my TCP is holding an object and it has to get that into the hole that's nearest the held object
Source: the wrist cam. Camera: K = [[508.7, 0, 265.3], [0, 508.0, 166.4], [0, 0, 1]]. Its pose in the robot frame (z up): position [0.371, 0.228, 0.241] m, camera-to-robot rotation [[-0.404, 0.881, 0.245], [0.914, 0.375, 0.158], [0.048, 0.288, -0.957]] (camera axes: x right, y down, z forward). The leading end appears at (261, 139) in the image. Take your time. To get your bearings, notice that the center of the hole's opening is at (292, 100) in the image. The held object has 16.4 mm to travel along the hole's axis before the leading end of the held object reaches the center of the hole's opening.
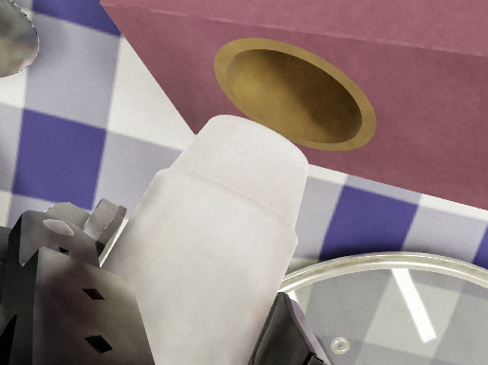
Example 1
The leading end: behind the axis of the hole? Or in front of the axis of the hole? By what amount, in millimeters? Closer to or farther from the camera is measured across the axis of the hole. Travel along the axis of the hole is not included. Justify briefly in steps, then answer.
Leading end at (261, 139), hole at (292, 100)
Gap along the axis ≈ 16.4 mm
Pushed straight in, it lands at (287, 91)
Its miss has a component of 6.0 px toward the viewer
Scale that way ≈ 1.81 px/mm
Offset = 6.0 / 1.81 = 3.3 mm
Final answer: 3.3 mm in front
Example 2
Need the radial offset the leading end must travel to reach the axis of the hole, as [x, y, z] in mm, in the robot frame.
[2.1, 2.7, -2.3]
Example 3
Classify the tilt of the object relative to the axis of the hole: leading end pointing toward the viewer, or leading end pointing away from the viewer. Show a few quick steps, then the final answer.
If it were straight, the object would be seen about 66° from end-on
It's seen about 74° from end-on
Its rear end leans 74 - 66 = 8° away from the viewer, so its leading end points toward the viewer
Final answer: toward
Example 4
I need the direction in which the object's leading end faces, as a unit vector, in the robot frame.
[-0.88, 0.10, -0.46]
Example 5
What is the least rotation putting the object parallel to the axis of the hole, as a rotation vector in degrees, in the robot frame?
[0, -8, -2]
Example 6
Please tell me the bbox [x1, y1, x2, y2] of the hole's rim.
[226, 49, 361, 143]
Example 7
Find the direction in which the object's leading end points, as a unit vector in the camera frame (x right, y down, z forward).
[0.43, -0.87, 0.24]
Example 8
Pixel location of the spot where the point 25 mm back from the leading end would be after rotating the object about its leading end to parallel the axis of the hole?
(218, 222)
